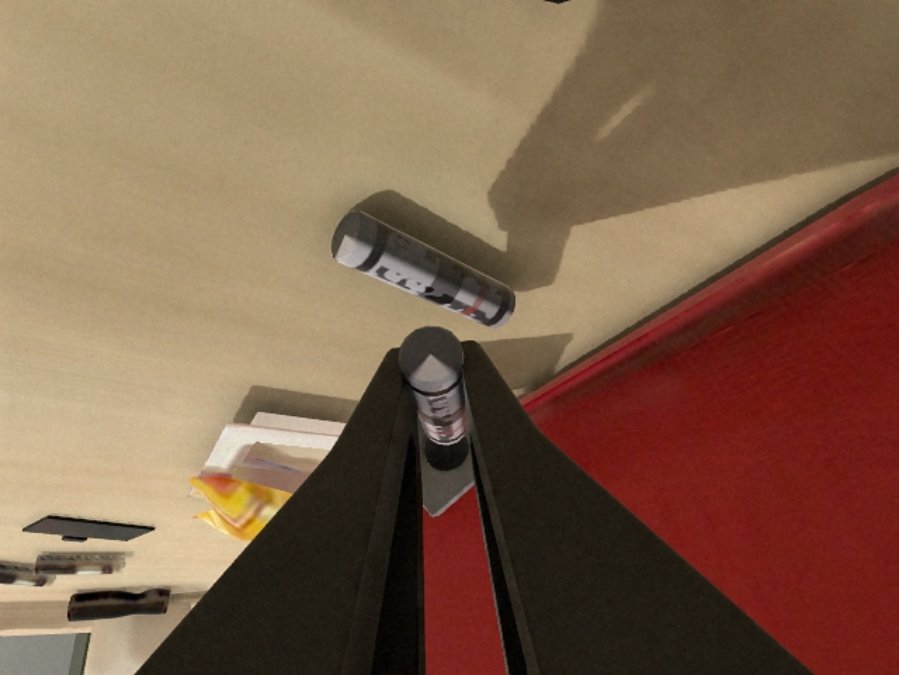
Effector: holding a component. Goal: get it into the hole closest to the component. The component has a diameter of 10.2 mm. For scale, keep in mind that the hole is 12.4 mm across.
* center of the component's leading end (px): [446, 423]
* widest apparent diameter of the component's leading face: 45 px
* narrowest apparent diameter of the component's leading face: 43 px
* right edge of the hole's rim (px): [469, 446]
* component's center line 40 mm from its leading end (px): [432, 362]
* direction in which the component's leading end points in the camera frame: [0.05, 0.38, 0.92]
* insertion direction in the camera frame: [0.05, 0.27, 0.96]
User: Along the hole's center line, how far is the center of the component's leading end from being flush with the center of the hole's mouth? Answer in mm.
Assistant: Unclear from nearly end-on: probably 19 to 36 mm. A look from the side would help.
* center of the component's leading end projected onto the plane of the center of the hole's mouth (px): [450, 434]
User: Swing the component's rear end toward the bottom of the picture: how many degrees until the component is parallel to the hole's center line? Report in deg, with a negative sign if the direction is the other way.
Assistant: 7
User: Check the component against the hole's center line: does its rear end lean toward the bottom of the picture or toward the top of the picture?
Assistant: up
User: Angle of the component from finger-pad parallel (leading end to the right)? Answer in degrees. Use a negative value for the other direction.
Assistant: 0
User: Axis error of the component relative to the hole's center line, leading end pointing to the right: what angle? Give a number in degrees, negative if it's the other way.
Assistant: 0
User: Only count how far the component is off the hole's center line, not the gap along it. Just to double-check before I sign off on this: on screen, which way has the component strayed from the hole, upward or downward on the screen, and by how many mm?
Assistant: Upward, 2.9 mm
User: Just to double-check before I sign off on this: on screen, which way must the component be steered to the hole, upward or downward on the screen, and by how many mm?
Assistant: Downward, 2.9 mm
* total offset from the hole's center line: 3.3 mm
